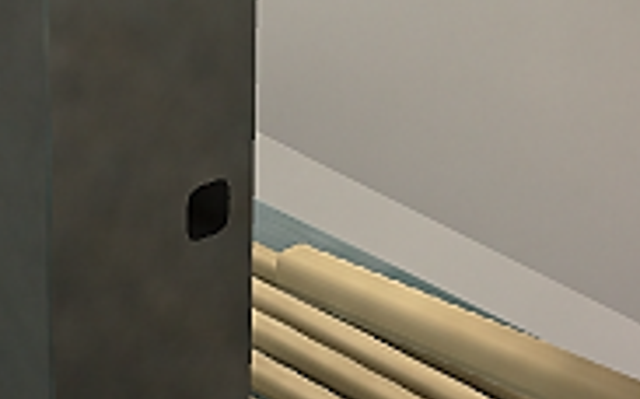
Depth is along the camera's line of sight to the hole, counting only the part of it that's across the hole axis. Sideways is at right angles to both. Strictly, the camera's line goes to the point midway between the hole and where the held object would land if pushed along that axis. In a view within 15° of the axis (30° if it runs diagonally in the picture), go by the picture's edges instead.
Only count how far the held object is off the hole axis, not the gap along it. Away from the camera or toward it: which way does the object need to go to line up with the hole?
away
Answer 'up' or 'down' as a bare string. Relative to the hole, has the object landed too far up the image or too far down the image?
down
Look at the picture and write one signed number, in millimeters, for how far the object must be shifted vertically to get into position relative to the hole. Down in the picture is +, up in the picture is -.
-2.0 mm
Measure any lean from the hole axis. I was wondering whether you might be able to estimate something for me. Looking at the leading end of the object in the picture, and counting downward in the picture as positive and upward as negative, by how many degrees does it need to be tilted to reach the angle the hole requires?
-3°
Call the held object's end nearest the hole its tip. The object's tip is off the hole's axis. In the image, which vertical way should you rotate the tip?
Up
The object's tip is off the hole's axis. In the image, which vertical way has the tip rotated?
Down
